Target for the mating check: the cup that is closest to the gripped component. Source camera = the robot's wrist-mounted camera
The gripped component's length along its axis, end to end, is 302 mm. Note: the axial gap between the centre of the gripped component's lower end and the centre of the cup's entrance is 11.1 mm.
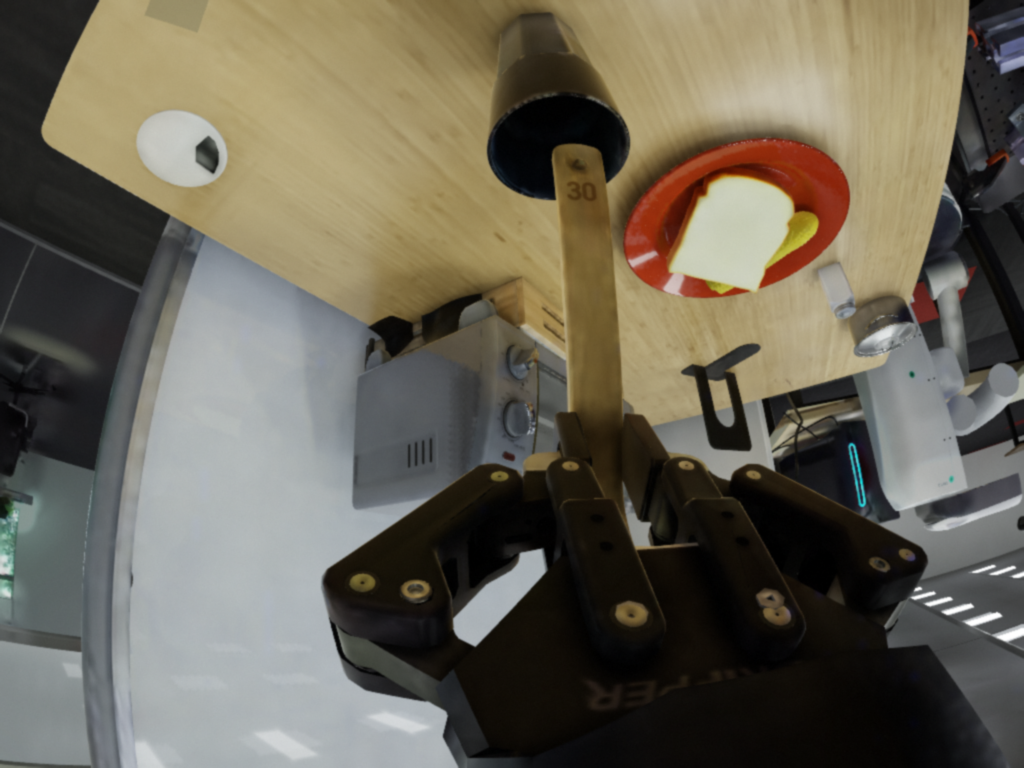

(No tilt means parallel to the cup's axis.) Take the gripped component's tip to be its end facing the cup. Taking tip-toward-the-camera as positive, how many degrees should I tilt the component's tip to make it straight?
-2.9 degrees
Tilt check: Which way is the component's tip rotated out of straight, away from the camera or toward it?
The tip is rotated 2.9° toward the camera.
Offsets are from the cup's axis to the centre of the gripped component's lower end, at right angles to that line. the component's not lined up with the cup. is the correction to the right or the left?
to the left
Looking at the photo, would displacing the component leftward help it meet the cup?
Yes
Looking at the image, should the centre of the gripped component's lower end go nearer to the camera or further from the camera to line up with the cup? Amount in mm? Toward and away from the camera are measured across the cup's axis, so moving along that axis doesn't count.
further, 9.6 mm
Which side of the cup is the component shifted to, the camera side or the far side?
The camera side, 9.6 mm.
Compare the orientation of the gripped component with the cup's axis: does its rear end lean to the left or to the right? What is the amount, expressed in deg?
left, 4.5°
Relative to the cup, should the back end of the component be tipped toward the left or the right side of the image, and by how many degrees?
Toward the right side, 4.5 degrees
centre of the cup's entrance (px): [559, 151]
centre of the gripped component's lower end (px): [575, 148]
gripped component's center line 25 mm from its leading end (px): [578, 184]
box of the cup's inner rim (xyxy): [490, 96, 627, 198]
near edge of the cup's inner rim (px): [547, 97]
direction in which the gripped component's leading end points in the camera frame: [0.01, -0.94, 0.33]
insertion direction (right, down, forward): [-0.05, -0.92, 0.40]
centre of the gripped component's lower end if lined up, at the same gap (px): [562, 164]
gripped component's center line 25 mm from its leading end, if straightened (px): [582, 181]
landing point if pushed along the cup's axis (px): [572, 135]
